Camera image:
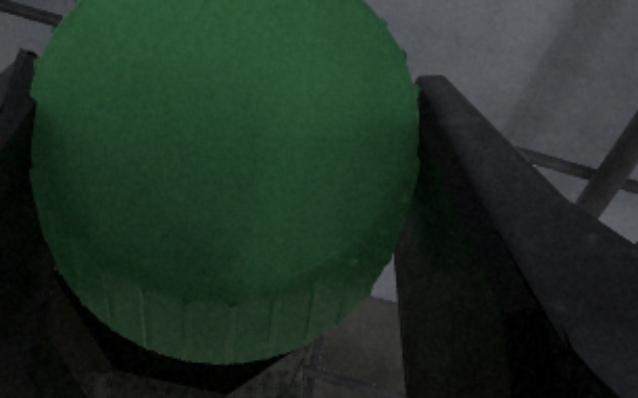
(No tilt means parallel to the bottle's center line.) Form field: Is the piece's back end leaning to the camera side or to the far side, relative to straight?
The back end leans 6° to the camera side.

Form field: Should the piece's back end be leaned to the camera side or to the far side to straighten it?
The back end should be leaned 6° to the far side.

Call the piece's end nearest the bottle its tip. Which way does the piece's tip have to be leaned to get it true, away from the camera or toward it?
Toward

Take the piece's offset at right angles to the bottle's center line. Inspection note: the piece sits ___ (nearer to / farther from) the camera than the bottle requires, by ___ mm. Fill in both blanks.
Nearer to, 0.8 mm

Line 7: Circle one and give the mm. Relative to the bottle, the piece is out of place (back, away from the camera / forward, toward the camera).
Forward, toward the camera, 0.8 mm

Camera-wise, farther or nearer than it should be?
Nearer

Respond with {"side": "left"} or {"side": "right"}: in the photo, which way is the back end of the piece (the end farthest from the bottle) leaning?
{"side": "left"}

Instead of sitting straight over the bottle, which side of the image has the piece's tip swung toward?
Right
